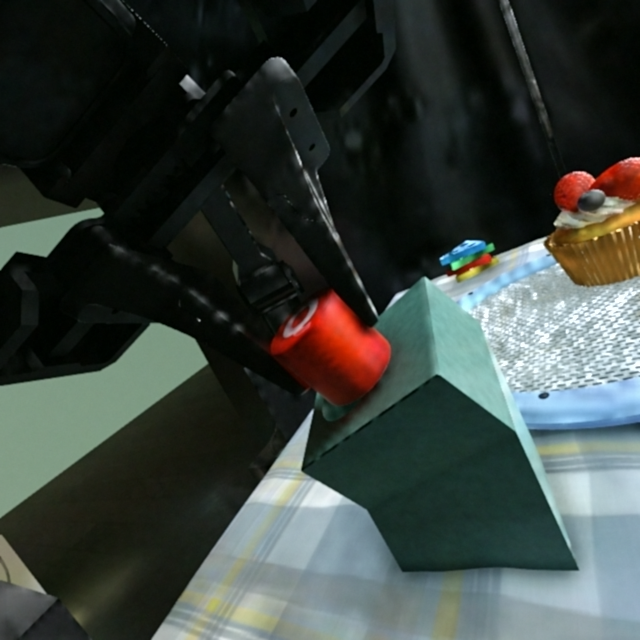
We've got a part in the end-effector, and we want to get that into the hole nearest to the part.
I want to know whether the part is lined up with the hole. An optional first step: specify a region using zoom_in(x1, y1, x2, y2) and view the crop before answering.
zoom_in(250, 300, 440, 490)
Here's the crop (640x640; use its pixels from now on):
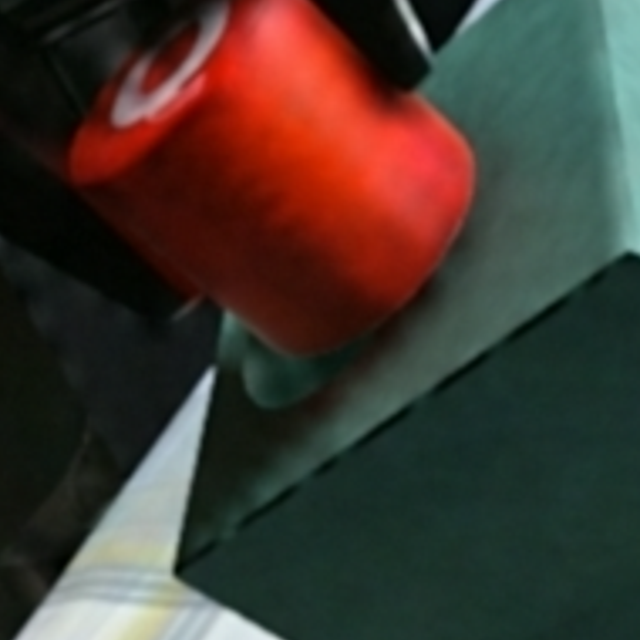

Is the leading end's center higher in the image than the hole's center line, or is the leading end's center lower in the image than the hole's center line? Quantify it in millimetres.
higher, 5 mm

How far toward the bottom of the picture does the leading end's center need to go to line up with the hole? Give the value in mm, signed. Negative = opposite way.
5

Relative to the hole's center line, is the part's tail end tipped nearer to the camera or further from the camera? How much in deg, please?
nearer, 4°

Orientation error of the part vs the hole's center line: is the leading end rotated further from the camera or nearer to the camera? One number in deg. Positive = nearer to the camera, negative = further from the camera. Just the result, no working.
-4

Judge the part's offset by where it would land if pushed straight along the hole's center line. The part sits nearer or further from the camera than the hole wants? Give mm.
Nearer, 7 mm.

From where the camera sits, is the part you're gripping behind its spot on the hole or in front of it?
In front

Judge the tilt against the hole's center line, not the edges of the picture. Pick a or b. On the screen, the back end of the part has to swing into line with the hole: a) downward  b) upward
a

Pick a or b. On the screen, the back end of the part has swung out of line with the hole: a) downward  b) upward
b
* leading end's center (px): [365, 241]
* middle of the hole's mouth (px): [335, 274]
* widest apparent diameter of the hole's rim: 298 px
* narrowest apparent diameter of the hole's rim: 118 px
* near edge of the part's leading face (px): [427, 282]
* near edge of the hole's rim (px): [388, 313]
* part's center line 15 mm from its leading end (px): [267, 152]
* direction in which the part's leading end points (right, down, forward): [0.70, 0.65, 0.31]
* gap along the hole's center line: 2 mm
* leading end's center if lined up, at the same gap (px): [319, 263]
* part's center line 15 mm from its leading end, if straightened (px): [253, 163]
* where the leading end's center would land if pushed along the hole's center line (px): [381, 252]
